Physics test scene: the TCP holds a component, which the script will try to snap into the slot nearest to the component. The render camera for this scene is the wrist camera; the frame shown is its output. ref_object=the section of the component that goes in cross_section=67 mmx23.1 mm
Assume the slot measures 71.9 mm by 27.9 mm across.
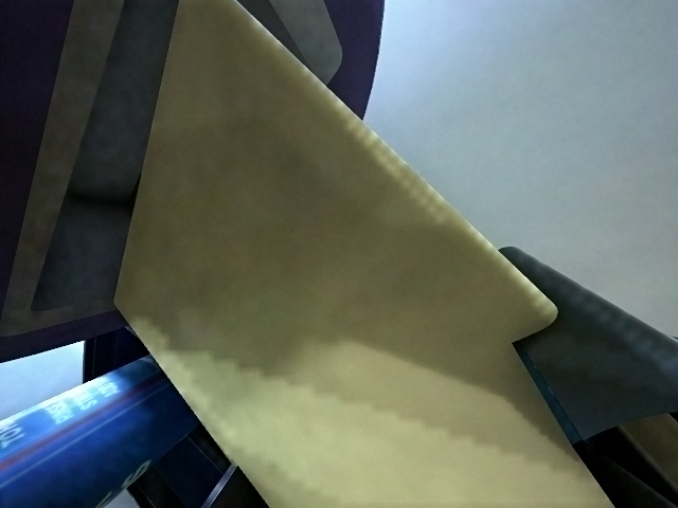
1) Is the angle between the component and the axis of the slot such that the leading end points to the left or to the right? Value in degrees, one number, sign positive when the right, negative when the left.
-3

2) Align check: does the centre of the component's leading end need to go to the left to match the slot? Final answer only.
Yes

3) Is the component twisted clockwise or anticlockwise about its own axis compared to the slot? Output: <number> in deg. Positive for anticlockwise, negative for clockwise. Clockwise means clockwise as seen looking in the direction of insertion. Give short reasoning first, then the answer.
Across its leading end, its midline runs from (130, 200) to (239, 201)
Matched to the slot, that would run from (132, 193) to (237, 205)
So it's rolled about 8° anticlockwise
Answer: 8

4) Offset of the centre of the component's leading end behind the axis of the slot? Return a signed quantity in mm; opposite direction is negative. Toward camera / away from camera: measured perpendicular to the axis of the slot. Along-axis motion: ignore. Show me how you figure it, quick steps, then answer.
Leading end at (197, 200), slot at (178, 193)
Gap along the axis ≈ 0.9 mm
Pushed straight in, it lands at (195, 198)
Its miss has a component of 11.2 px away from the viewer
Scale that way ≈ 3.69 px/mm
Offset = 11.2 / 3.69 = 3.0 mm
Answer: 3.0

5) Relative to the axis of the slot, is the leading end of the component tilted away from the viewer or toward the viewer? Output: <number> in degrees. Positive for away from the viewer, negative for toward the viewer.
-2

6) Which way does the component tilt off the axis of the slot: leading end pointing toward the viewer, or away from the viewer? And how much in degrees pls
2° toward

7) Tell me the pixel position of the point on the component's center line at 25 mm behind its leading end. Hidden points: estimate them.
(267, 282)

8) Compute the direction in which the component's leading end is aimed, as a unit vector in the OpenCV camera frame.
[-0.68, -0.73, 0.10]

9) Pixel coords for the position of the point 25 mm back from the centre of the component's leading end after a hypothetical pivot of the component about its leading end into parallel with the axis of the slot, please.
(261, 285)
